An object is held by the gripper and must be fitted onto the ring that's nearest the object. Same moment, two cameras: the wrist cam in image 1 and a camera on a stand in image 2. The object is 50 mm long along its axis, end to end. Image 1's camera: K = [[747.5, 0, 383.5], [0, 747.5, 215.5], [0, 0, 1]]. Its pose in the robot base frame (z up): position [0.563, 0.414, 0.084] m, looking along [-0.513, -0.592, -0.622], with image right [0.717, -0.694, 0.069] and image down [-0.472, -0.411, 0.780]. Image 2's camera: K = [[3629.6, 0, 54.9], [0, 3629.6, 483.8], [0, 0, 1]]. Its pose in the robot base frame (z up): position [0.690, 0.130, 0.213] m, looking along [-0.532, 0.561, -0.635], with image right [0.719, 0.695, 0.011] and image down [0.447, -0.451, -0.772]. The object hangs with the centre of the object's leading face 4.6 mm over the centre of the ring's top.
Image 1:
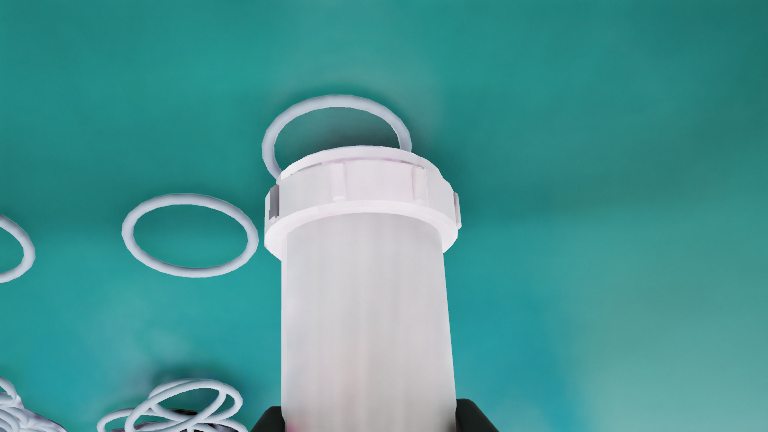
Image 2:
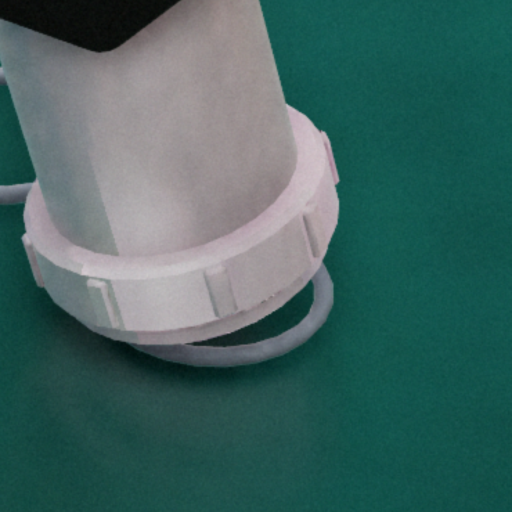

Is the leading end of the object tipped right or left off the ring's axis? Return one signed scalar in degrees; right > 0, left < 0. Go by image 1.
+1
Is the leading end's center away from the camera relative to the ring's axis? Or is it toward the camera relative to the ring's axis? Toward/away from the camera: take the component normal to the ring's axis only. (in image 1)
Away
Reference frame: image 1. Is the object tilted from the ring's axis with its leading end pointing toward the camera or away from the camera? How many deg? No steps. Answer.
15 degrees toward
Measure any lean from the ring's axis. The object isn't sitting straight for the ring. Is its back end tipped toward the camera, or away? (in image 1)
Away
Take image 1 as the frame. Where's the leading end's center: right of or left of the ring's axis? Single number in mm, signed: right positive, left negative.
+3.3
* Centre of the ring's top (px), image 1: [337, 155]
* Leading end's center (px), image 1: [359, 183]
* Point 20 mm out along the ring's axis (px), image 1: [341, 256]
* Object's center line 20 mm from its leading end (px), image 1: [364, 303]
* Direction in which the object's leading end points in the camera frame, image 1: [-0.05, -0.92, 0.40]
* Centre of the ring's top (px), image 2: [211, 281]
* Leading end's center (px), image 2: [196, 264]
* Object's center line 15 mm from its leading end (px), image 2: [161, 139]
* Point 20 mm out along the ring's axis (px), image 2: [219, 112]
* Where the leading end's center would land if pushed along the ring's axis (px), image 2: [195, 301]
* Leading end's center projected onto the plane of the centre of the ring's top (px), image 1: [357, 162]
